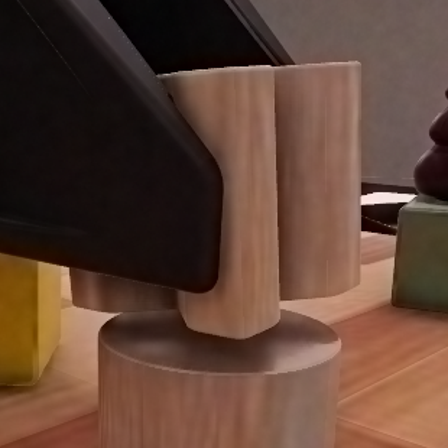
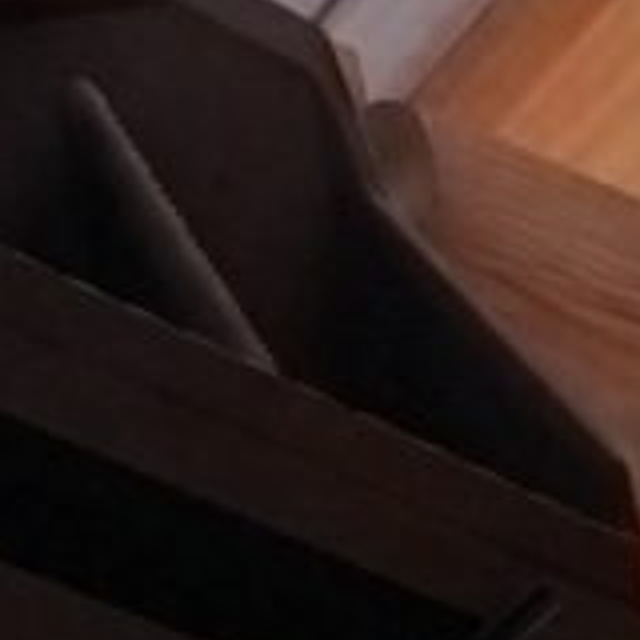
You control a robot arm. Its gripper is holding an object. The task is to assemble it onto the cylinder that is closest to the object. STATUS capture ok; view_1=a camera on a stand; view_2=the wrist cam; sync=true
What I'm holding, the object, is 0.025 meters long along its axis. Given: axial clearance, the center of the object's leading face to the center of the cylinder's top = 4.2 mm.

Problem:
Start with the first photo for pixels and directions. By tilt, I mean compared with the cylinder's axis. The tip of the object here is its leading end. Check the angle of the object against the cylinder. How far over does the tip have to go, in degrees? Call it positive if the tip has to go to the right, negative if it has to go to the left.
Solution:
-4.4°
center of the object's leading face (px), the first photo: [216, 295]
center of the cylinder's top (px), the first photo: [218, 331]
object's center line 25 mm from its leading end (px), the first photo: [206, 72]
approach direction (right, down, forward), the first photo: [-0.01, 0.97, 0.25]
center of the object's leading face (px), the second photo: [291, 246]
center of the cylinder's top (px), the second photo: [336, 258]
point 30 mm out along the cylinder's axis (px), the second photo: [0, 128]
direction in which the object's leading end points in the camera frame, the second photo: [0.79, 0.32, 0.52]
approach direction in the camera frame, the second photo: [0.83, 0.32, 0.45]
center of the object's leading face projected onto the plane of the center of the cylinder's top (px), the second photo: [336, 263]
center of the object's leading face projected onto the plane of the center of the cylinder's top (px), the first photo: [215, 330]
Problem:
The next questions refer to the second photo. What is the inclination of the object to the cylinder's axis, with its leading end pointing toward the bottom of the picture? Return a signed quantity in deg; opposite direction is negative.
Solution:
0.8
